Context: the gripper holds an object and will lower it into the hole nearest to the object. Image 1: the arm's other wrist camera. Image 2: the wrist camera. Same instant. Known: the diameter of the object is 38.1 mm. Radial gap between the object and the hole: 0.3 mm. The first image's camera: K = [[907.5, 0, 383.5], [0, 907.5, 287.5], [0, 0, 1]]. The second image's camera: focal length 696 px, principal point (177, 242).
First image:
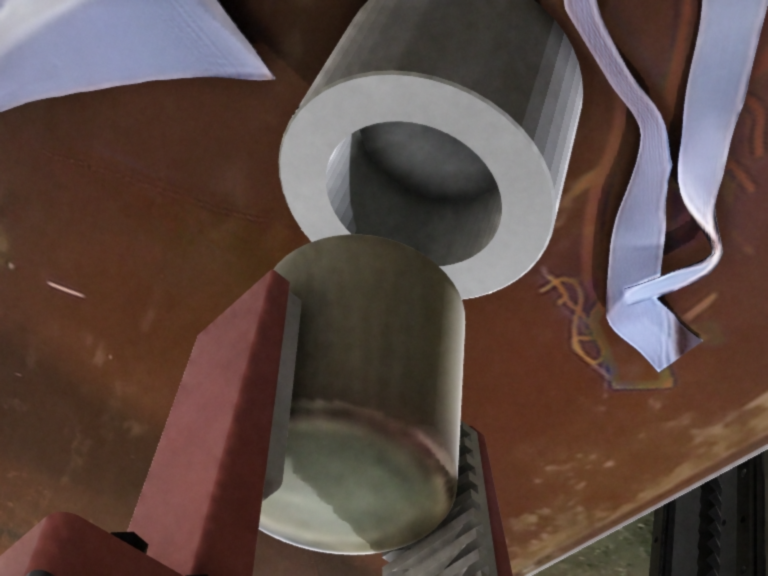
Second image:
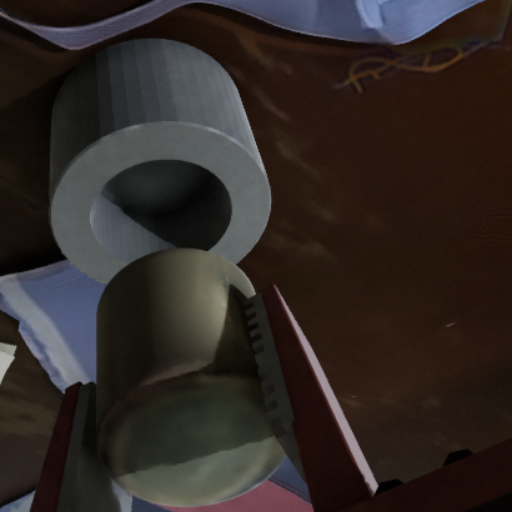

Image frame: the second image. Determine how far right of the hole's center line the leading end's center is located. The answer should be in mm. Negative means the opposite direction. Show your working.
Leading end at (177, 312), hole at (161, 217)
Gap along the axis ≈ 34.2 mm
Pushed straight in, it lands at (162, 218)
Its miss has a component of 0.6 px right
Scale that way ≈ 3.66 px/mm
Offset = 0.6 / 3.66 = 0.2 mm
Answer: 0.2

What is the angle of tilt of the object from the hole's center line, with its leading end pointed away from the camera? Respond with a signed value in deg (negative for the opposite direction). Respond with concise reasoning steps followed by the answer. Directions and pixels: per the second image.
If it were straight, the object would be seen about 49° from end-on
It's seen about 38° from end-on
Its tail end leans 49 - 38 = 11° closer to the camera, so its leading end points farther from the camera
Answer: 11

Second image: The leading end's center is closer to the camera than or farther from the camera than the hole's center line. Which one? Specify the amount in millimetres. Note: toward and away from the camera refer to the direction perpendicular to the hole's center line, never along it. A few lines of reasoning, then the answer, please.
The second image: leading end at (177, 312), hole at (161, 217)
The first image: leading end at (363, 310), hole at (412, 198)
Let g be the gap along the axis, d the offset away from the second image's camera, and s the offset to the right in the second image
s ≈ 0.2 mm
In the second image it looks 22.9 mm out along the axis: 0.66 g + 0.75 d = 22.9
In the first image it looks -0.3 mm across the axis (right is positive): -0.77 d + 0.63 s = -0.3
Solving: g = 34.1 mm, d = 0.6 mm
Answer: farther, 0.6 mm
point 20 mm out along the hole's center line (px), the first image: (386, 260)
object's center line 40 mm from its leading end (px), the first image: (333, 483)
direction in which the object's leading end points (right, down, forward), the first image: [0.10, -0.65, 0.75]
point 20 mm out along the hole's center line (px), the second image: (169, 268)
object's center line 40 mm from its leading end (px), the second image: (197, 441)
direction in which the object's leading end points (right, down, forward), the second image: [-0.10, -0.53, 0.84]
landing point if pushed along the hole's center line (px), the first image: (410, 199)
